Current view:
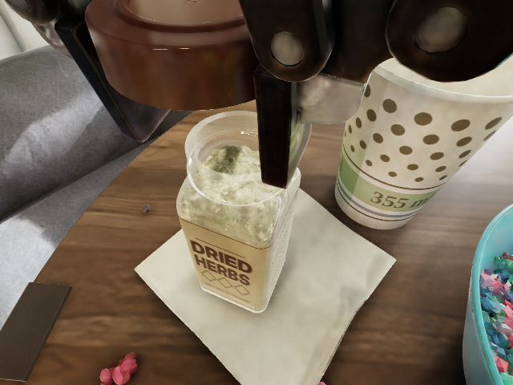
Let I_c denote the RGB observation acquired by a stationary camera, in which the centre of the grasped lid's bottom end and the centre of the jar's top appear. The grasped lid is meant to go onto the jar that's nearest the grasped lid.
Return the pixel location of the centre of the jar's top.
[239, 142]

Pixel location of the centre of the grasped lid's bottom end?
[201, 58]

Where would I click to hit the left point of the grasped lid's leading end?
[107, 62]

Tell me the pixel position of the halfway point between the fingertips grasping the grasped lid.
[217, 141]

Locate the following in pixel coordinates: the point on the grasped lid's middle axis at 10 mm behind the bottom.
[196, 13]

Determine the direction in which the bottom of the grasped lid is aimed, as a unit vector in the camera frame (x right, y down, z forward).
[-0.02, 0.65, 0.76]

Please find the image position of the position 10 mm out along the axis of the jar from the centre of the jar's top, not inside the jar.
[238, 118]

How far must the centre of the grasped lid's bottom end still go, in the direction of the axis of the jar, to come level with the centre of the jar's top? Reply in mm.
33.6 mm

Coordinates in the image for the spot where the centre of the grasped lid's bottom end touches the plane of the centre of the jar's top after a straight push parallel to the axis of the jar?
[214, 158]

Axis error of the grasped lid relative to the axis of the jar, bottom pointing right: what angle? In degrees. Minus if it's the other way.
0.1

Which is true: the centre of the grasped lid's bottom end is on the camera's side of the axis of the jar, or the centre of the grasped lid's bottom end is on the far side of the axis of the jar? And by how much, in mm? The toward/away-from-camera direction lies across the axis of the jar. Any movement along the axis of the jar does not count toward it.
7.5 mm to the camera's side

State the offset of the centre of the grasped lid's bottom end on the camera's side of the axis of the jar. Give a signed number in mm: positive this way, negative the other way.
7.5

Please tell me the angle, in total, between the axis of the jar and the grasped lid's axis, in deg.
0.3
